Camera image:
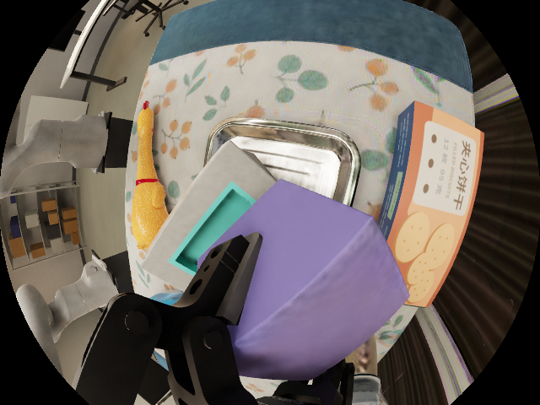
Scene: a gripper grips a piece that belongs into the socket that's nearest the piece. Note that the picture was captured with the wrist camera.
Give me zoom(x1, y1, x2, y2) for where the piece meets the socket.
zoom(100, 40, 420, 360)
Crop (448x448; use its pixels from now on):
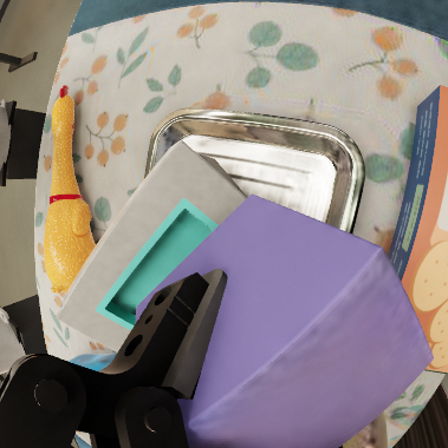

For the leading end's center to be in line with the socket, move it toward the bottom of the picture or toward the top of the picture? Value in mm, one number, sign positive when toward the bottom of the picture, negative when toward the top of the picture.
9.9

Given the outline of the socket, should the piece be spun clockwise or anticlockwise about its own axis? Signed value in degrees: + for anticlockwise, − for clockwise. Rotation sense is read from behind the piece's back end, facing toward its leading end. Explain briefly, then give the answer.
Across its leading end, its midline runs from [196, 345] to [297, 243]
Matched to the socket, that would run from [200, 347] to [294, 239]
So it's rolled about 4° clockwise
=> 4

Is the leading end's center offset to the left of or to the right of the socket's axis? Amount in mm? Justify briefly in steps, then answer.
Leading end at [246, 297], socket at [193, 294]
Gap along the axis ≈ 31.2 mm
Pushed straight in, it lands at [223, 273]
Its miss has a component of 30.9 px to the right
Scale that way ≈ 1.73 px/mm
Offset = 30.9 / 1.73 = 17.9 mm
=> Right, 17.9 mm

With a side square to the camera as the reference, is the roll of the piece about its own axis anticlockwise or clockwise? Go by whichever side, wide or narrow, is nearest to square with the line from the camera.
Anticlockwise

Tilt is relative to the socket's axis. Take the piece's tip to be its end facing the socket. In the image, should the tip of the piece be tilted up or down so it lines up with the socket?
down

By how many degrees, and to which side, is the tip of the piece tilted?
5° to the right

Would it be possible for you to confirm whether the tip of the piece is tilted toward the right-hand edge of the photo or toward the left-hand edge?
It is tilted toward the right-hand edge.

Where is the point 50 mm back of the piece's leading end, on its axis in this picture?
[297, 371]

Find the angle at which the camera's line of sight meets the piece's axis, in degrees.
36 deg

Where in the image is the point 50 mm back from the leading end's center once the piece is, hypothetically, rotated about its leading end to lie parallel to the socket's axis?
[311, 361]

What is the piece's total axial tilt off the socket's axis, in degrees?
6 deg
